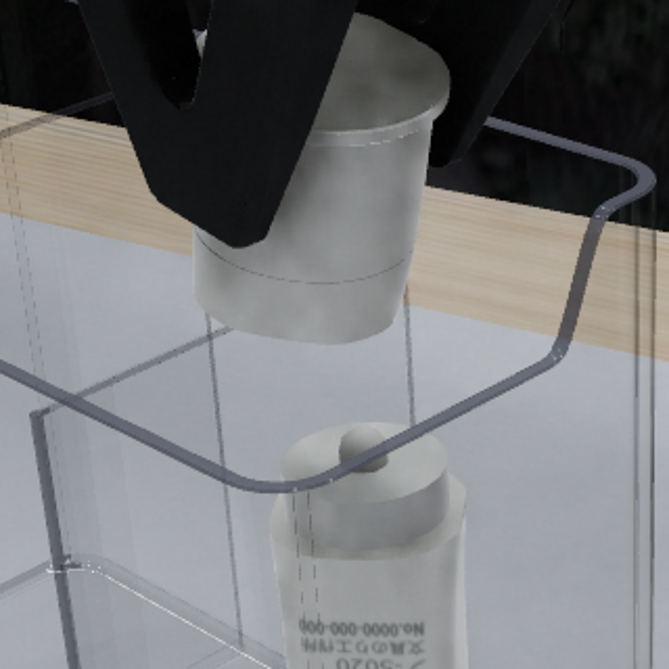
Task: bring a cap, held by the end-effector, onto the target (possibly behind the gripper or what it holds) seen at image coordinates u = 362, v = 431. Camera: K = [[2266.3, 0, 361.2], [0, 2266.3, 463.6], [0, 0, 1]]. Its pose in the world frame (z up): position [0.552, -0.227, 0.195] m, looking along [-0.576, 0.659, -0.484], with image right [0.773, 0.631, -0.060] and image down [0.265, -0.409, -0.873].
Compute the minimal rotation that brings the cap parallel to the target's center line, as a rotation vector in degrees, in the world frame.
[-1, -12, 0]
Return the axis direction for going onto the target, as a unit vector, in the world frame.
[0.00, 0.00, -1.00]
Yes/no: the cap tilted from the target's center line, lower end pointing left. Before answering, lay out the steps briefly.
Lower end at (300, 283)
10 mm back along its center line: (307, 203)
If it were straight, that would be at (293, 197)
The difference has a component of 13.4 px right
At about 9.45 px/mm, that's 13.4 / 9.45 = 1.4 mm
Its back end leans asin(1.4 / 10) = 8° that way, so its lower end points left
=> yes
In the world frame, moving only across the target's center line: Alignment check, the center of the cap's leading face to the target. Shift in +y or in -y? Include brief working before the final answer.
Move right ≈ 5.6 mm, along [0.75, 0.67, 0.00]
Move away from the camera ≈ 1.7 mm, along [-0.67, 0.75, 0.00]
y: 5.6 × 0.67 + 1.7 × 0.75 = 5.0 mm
=> +y
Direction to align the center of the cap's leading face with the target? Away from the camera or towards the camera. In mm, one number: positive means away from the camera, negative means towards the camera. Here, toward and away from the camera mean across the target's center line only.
1.7
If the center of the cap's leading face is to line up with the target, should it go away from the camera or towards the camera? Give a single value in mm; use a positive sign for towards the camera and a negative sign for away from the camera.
-1.7
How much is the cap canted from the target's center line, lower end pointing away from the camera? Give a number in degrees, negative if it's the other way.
9
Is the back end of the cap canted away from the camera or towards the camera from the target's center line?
towards
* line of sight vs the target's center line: 62 degrees
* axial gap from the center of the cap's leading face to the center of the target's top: 19.6 mm
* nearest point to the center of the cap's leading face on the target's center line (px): (351, 272)
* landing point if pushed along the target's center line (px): (313, 442)
